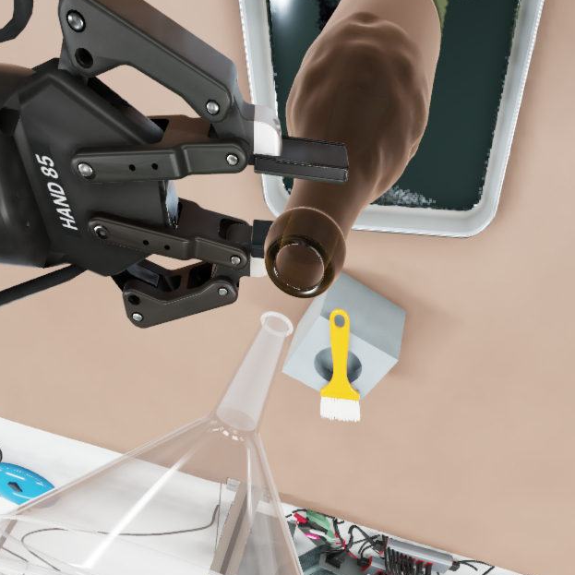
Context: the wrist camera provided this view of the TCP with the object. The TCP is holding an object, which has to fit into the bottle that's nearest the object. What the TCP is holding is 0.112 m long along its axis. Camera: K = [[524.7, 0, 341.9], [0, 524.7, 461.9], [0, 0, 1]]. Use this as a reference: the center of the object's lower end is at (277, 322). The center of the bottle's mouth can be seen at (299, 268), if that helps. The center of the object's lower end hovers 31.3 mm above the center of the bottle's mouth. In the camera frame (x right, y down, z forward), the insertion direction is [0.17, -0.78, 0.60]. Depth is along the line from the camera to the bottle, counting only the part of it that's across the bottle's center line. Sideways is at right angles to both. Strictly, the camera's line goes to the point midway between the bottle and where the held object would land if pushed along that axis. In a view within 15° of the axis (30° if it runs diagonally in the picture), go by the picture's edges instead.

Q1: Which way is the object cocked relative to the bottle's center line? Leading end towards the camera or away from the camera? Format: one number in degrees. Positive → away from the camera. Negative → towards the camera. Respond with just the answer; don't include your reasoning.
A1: -13
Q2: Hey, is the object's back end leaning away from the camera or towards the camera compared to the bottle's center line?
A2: away
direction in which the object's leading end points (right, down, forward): [0.27, -0.86, 0.42]
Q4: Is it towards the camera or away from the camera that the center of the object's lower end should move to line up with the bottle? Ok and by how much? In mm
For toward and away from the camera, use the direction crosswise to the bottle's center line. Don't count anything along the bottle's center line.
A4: towards, 3 mm
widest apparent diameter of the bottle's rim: 52 px
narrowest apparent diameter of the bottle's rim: 43 px
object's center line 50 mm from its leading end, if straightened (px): (238, 423)
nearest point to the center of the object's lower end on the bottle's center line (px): (280, 317)
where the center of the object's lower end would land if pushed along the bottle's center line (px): (296, 274)
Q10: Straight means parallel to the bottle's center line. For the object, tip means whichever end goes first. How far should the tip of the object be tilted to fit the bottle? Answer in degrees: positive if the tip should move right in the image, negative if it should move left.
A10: -2°
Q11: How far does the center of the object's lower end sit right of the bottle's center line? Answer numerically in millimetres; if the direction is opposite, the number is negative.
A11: 0
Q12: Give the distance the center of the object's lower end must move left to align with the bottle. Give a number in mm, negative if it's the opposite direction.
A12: 0
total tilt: 13°
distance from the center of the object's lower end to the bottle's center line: 3 mm
